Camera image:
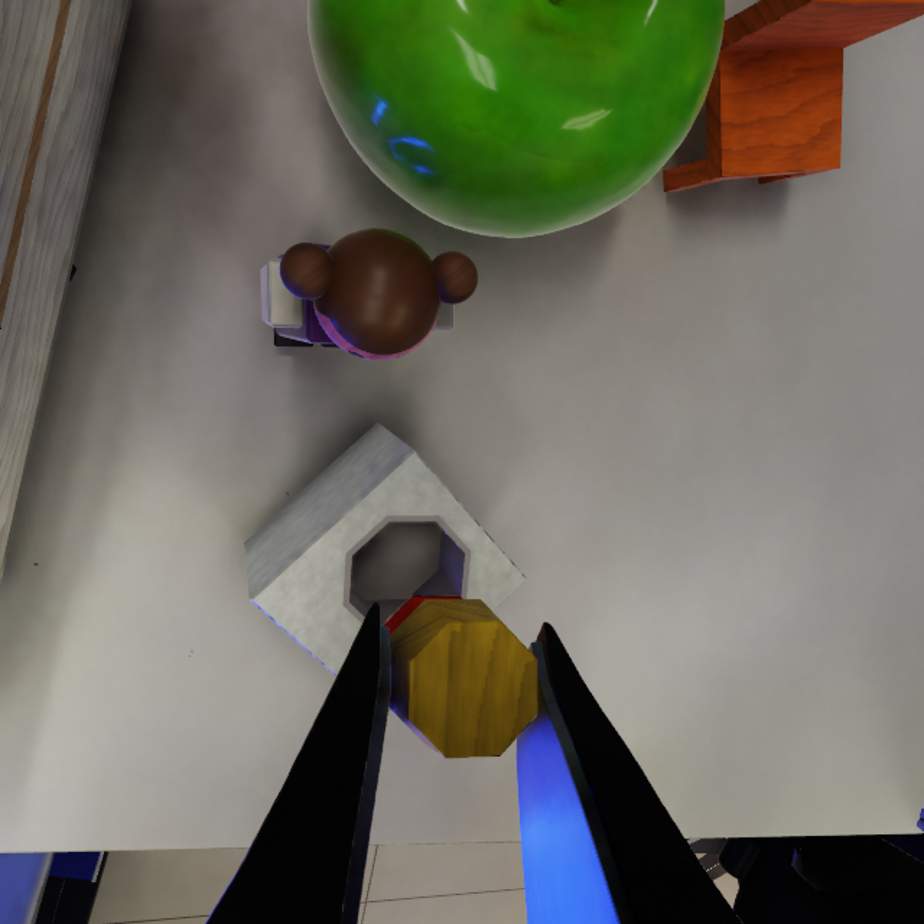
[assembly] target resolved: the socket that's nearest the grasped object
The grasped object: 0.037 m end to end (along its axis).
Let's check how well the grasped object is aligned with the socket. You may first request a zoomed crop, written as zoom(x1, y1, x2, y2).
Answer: zoom(120, 404, 640, 924)
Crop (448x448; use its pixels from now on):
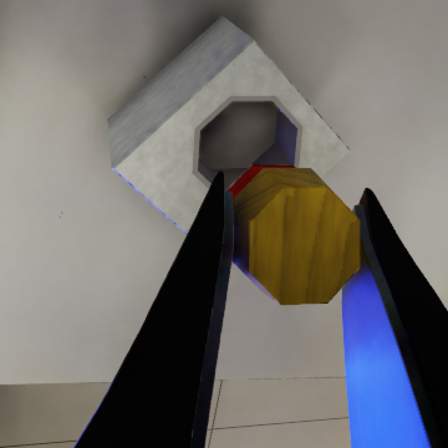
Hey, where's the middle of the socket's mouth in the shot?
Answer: [248, 149]
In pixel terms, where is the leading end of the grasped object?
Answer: [269, 213]
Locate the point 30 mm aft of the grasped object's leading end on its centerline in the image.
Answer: [296, 237]
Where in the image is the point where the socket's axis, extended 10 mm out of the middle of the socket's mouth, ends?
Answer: [258, 163]
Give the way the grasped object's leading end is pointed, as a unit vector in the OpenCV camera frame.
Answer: [-0.20, 0.13, 0.97]
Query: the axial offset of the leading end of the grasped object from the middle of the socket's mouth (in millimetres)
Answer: 33.3 mm
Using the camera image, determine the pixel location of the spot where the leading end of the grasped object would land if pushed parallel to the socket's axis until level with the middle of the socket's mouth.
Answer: [235, 156]
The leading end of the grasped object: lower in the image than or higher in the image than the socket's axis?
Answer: Lower
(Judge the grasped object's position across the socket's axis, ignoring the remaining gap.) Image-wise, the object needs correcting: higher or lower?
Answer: Higher
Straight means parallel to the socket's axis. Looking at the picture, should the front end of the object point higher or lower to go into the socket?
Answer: higher
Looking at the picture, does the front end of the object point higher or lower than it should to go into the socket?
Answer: lower
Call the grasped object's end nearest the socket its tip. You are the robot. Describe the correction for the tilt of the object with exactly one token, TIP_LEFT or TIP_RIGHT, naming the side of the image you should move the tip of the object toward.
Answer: TIP_LEFT
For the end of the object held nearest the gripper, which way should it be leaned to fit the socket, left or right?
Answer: right
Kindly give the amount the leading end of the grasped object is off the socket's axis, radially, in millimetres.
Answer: 4.1 mm
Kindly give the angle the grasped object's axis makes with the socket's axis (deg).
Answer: 21°
